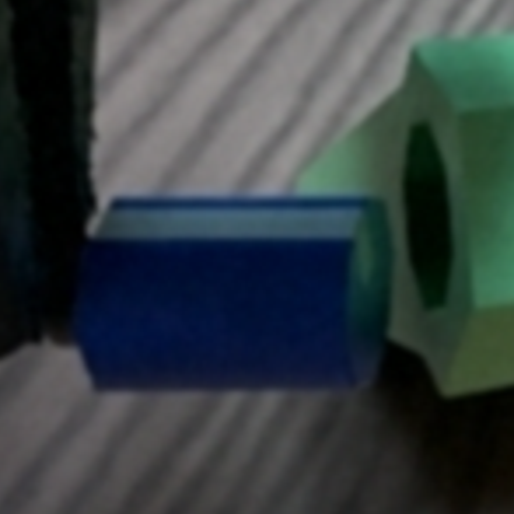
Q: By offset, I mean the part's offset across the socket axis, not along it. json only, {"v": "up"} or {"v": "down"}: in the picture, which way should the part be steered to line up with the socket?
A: {"v": "up"}

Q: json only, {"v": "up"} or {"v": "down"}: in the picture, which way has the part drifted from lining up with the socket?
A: {"v": "down"}

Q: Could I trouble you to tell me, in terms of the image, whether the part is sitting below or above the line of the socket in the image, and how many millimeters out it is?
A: Below, 6.1 mm

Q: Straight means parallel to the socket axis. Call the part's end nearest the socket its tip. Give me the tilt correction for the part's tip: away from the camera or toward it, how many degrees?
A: Away from the camera, 25°

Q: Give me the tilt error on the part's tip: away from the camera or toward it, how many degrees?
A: Toward the camera, 25°

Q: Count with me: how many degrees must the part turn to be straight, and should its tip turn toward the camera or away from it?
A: 25 degrees, away from the camera.

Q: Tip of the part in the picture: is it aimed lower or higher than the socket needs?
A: lower
